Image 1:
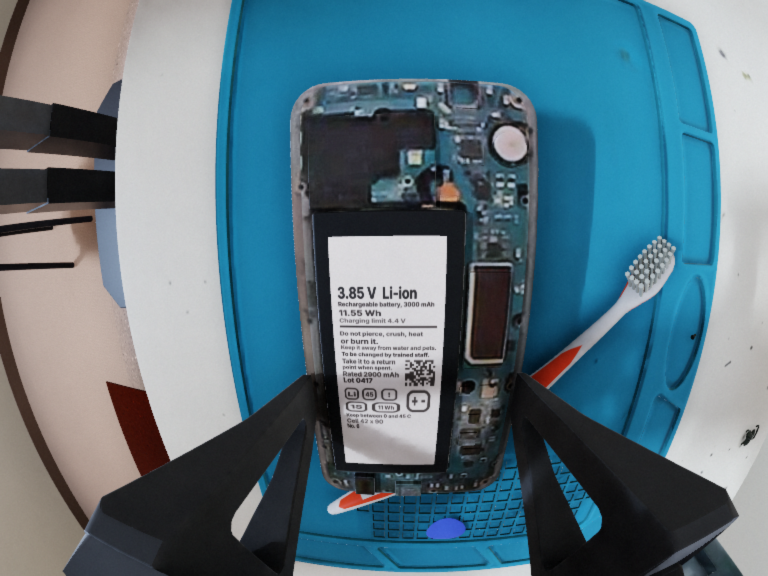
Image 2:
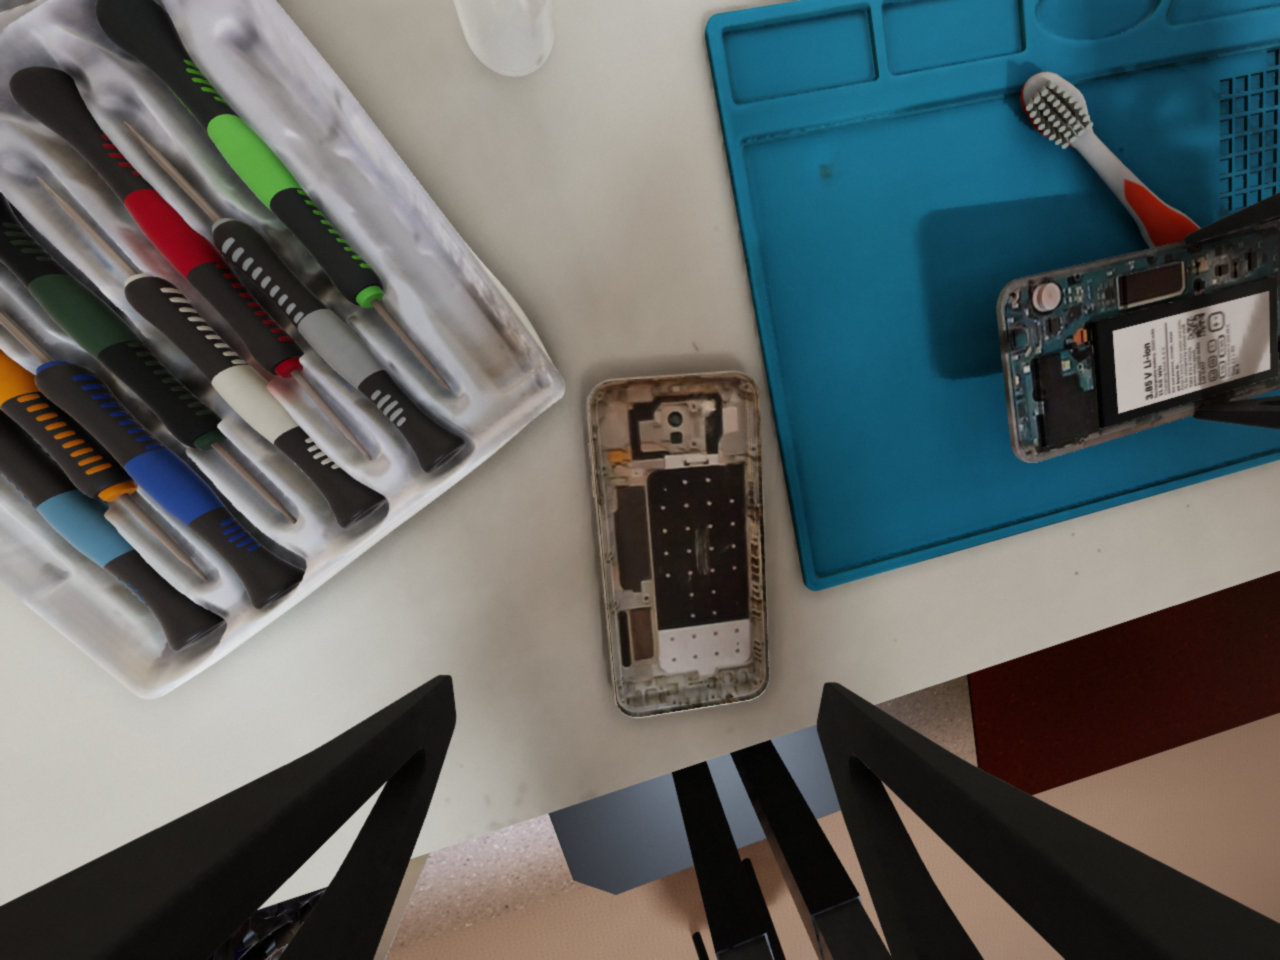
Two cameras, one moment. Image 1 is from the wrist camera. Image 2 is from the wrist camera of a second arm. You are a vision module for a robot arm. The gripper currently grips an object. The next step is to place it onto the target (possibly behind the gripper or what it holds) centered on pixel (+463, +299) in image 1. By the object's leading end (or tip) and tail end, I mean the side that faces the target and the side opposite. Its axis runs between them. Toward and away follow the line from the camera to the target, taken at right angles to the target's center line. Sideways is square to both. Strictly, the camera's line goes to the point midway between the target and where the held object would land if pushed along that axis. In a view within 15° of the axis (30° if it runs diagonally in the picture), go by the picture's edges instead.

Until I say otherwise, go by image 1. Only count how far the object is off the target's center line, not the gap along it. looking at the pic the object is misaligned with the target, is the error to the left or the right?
to the left
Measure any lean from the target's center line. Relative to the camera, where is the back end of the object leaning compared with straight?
Away from the camera
